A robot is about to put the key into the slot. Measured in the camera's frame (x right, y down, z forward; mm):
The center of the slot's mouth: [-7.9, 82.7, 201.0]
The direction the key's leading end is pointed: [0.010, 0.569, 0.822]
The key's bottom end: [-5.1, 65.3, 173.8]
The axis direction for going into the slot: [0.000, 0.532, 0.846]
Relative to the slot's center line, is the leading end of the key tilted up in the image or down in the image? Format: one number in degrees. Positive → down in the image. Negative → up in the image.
3
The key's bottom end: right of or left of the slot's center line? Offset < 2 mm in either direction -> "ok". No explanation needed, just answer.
right
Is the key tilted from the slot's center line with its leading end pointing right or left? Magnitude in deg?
right, 1 degree
